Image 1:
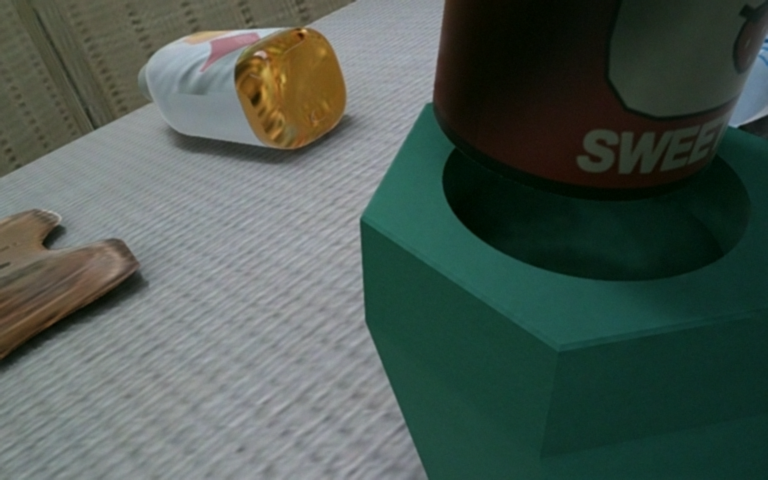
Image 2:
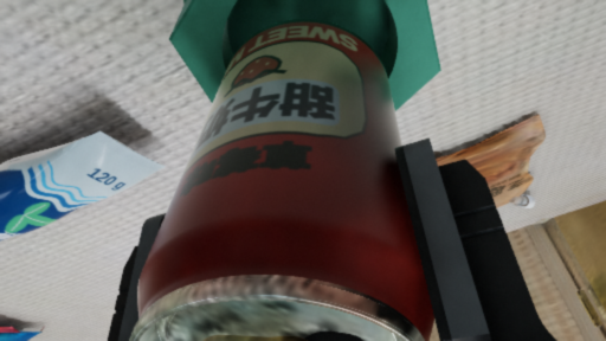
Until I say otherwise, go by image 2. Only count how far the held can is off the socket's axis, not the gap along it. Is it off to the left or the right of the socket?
left
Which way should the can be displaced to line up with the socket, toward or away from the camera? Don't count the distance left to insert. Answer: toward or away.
toward
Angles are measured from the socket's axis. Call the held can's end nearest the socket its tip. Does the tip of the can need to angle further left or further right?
Further left
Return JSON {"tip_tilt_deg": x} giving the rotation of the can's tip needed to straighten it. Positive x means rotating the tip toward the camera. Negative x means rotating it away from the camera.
{"tip_tilt_deg": 4}
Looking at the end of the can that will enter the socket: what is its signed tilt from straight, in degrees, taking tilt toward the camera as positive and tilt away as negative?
-4°
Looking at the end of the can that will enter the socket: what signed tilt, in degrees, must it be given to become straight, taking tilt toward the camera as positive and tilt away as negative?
4°
